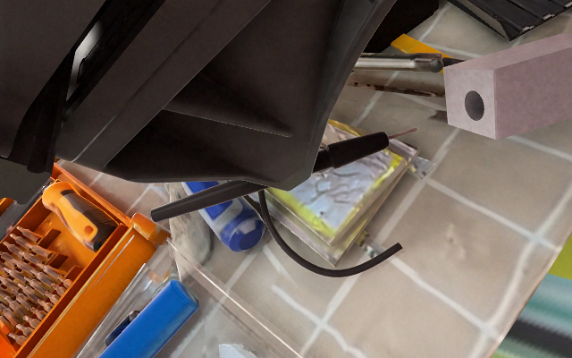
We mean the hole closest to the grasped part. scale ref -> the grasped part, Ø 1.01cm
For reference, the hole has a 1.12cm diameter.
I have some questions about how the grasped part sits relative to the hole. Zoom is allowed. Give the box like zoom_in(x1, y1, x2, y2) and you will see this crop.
zoom_in(300, 0, 530, 230)
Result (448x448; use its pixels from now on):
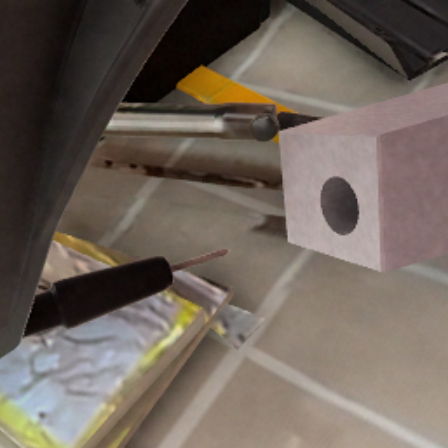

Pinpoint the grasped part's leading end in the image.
(231, 249)

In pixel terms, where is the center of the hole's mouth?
(338, 206)

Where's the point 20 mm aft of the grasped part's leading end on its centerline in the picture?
(135, 281)

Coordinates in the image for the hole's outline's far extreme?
(321, 211)

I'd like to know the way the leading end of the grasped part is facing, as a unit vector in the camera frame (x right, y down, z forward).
[0.95, -0.31, -0.05]

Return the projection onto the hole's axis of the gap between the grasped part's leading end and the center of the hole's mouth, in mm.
18

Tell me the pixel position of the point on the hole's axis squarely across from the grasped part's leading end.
(247, 232)

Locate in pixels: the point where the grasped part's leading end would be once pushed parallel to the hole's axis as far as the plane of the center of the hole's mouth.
(316, 225)

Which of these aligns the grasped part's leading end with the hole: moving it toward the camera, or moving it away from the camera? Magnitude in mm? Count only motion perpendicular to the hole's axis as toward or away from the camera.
9 mm toward

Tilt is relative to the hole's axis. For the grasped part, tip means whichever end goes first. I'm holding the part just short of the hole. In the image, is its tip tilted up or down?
Up

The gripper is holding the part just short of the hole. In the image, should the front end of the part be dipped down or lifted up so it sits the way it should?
down

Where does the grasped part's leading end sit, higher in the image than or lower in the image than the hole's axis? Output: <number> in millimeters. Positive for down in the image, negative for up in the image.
2

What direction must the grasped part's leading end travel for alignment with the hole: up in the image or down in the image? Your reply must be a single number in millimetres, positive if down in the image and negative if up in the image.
-2

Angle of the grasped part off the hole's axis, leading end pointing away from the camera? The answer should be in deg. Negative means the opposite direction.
-3.6

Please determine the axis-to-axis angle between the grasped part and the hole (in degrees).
4.3
